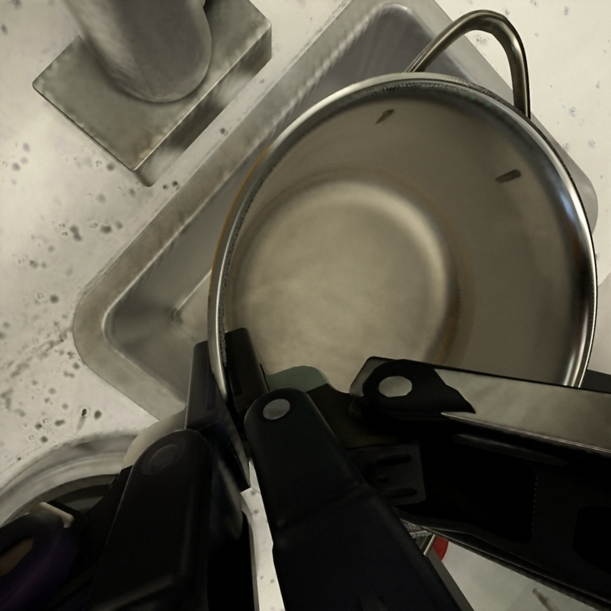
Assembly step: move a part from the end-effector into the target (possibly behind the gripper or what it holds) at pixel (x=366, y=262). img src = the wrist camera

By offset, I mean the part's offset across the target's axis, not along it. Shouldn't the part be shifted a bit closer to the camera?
No

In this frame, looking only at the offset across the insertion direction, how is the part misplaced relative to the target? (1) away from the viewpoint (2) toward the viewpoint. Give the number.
2

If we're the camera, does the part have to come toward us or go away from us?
away from us

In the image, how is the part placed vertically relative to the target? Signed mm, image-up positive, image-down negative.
-19.5 mm

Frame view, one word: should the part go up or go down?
up

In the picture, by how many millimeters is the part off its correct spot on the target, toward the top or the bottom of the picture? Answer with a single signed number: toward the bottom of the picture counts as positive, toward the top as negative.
+19.5 mm

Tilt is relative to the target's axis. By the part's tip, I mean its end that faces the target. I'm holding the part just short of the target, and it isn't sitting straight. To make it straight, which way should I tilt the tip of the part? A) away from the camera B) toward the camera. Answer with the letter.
A

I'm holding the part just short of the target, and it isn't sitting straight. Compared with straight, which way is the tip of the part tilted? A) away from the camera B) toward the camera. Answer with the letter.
B

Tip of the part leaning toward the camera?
Yes

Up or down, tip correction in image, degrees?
Down 2°

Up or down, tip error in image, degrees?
Up 2°

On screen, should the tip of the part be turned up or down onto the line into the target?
down
